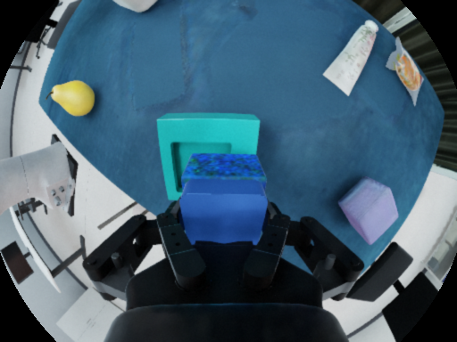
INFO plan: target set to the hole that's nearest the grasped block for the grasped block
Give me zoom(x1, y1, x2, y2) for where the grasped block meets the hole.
zoom(130, 120, 290, 280)
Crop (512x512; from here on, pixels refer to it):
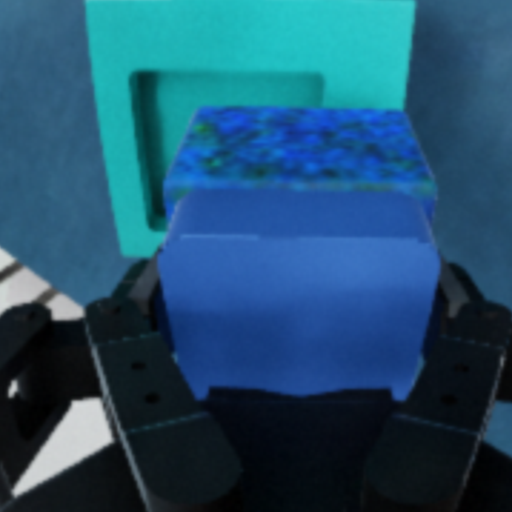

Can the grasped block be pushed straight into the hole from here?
Not yet. Move the grasped block 25.1 mm to the left and 2.4 mm nearer to the camera. Then guide it straight in.
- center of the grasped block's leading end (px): [299, 199]
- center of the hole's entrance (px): [227, 159]
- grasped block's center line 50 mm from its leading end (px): [298, 308]
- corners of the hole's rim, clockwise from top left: [127, 70], [326, 72], [317, 236], [148, 231]
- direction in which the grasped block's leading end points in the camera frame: [-0.02, -0.48, 0.88]
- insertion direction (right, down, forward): [-0.03, -0.49, 0.87]
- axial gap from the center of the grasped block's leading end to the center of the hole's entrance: 17.4 mm
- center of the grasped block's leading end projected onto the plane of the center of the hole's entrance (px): [298, 172]
